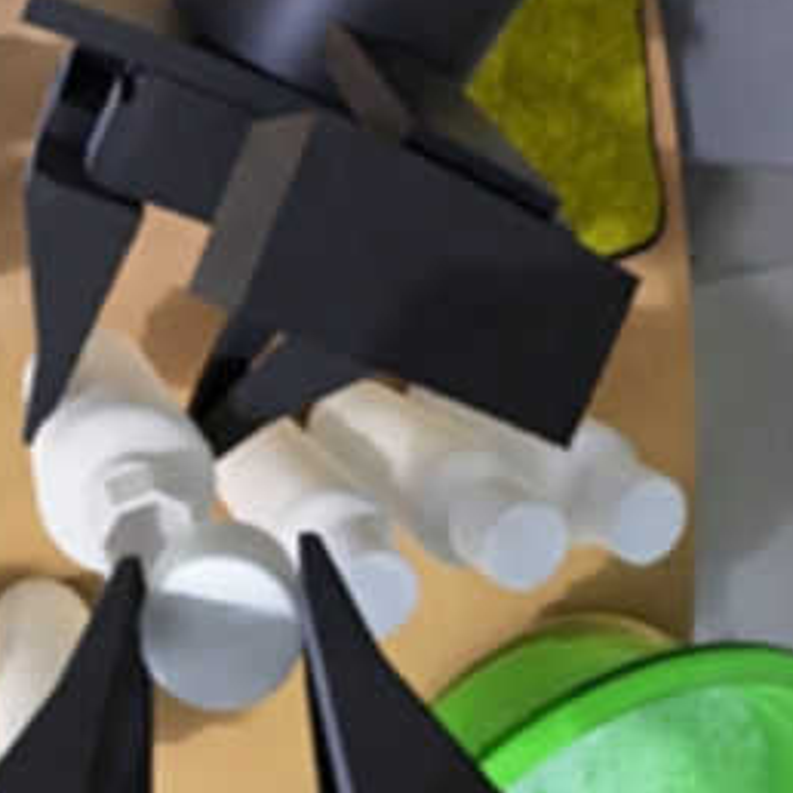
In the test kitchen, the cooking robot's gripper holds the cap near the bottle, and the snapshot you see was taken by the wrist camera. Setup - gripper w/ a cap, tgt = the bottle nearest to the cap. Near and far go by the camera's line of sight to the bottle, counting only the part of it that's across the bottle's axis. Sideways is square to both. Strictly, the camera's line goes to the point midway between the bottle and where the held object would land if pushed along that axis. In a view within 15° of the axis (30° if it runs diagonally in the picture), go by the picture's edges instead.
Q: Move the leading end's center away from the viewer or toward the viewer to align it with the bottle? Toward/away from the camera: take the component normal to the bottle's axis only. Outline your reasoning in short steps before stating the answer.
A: Leading end at (225, 590), bottle at (152, 546)
Gap along the axis ≈ 9.2 mm
Pushed straight on, it lands at (213, 568)
Its miss has a component of 46.7 px away from the viewer
Scale that way ≈ 5.16 px/mm
Offset = 46.7 / 5.16 = 9.1 mm
Answer: Toward
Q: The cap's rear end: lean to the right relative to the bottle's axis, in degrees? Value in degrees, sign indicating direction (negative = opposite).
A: -11
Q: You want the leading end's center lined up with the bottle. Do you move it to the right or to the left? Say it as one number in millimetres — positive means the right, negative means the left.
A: -8.0
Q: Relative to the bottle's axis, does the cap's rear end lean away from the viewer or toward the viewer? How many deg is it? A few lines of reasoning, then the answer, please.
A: Leading end at (225, 590)
20 mm back along its center line: (221, 631)
If it were straight, that would be at (254, 644)
The difference has a component of 23.4 px toward the viewer
At about 5.7 px/mm, that's 23.4 / 5.7 = 4.1 mm
Its rear end leans asin(4.1 / 20) = 12° that way, so its leading end points away from the viewer
Answer: Toward, 12°
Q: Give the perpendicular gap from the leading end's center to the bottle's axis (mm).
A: 12.1 mm
